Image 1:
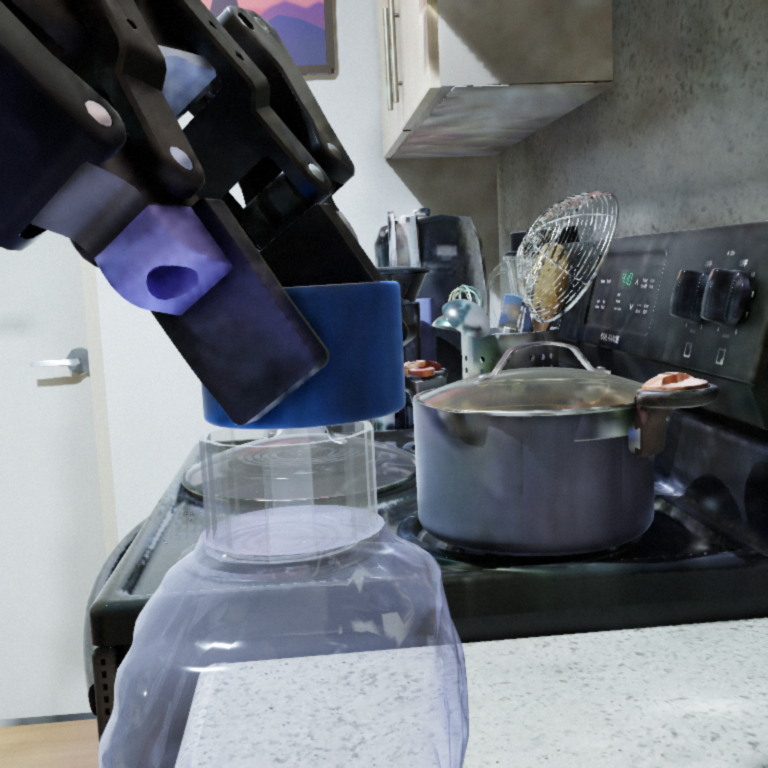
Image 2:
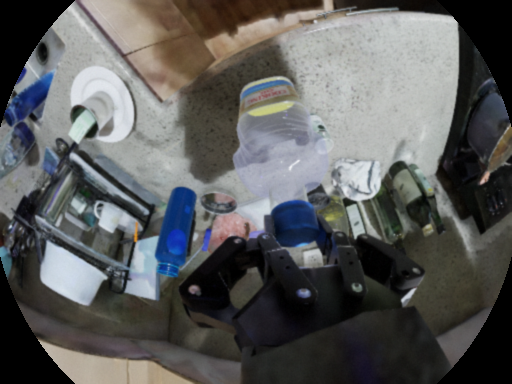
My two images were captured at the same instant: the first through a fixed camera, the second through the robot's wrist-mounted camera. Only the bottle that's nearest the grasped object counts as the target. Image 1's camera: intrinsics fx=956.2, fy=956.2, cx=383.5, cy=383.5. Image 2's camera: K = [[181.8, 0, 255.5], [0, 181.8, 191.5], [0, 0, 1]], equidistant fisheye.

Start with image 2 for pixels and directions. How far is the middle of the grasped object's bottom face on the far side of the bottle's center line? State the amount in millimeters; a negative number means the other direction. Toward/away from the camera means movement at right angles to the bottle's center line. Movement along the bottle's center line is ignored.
3.7
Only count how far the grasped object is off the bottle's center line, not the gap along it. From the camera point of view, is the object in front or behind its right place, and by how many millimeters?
Behind, 3.7 mm
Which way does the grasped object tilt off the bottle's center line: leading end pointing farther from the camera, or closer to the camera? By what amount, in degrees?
0°
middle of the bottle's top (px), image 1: (286, 430)
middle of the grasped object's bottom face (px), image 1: (305, 414)
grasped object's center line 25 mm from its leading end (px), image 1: (298, 294)
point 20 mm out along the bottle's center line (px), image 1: (280, 334)
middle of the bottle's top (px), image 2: (289, 208)
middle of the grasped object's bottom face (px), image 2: (292, 212)
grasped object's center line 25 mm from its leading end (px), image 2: (295, 237)
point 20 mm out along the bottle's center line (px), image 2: (291, 227)
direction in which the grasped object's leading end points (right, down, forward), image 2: [-0.02, -0.78, 0.62]
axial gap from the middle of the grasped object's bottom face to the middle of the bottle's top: 2.9 mm
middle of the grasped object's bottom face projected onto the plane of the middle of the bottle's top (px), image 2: (292, 209)
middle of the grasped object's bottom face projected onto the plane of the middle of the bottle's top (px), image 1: (306, 428)
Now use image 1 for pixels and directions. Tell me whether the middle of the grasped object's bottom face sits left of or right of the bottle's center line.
right
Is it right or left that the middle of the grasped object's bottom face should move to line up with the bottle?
left
